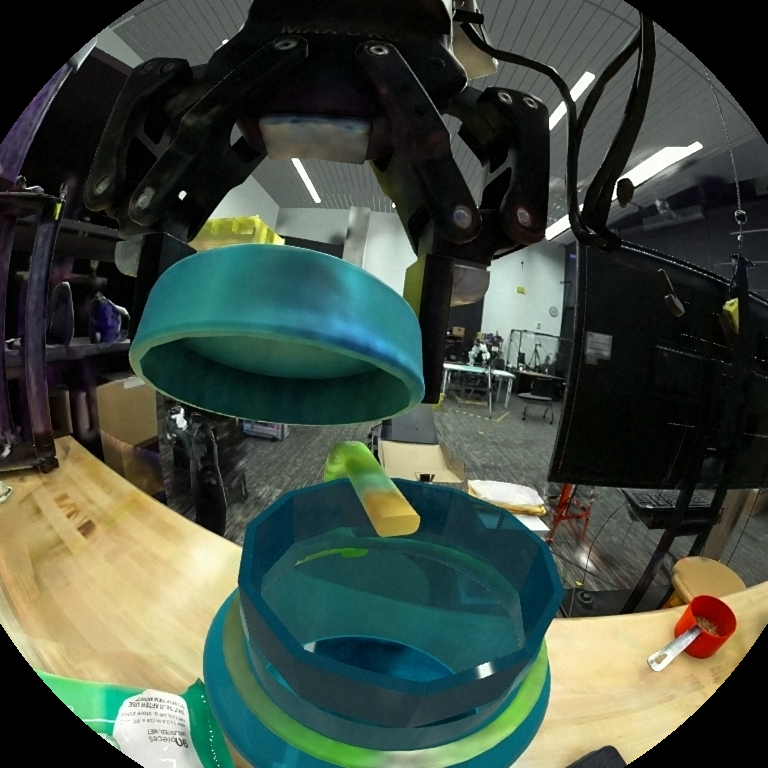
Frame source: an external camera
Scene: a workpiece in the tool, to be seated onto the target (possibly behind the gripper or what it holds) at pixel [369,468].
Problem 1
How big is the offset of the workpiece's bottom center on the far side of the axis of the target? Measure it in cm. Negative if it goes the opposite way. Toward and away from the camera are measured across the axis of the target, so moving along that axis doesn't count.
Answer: -0.15
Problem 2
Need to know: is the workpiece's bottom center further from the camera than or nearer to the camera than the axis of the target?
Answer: nearer
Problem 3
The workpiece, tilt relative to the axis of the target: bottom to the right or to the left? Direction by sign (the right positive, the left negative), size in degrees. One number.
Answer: 1
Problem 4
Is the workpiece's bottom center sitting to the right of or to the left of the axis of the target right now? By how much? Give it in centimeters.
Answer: left, 2.46 cm
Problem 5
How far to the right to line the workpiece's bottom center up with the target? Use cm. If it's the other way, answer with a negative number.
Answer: 2.46
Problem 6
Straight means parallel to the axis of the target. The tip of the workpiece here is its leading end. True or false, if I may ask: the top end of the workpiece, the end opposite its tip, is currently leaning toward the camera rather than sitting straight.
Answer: False
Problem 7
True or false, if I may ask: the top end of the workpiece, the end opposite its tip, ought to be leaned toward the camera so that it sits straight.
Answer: True
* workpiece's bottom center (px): (273, 399)
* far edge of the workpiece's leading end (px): (289, 425)
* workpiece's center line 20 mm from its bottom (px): (283, 323)
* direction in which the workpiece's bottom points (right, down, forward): [-0.01, 0.95, -0.31]
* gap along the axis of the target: 1.63 cm
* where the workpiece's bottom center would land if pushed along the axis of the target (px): (272, 463)
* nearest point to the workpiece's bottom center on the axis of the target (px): (376, 406)
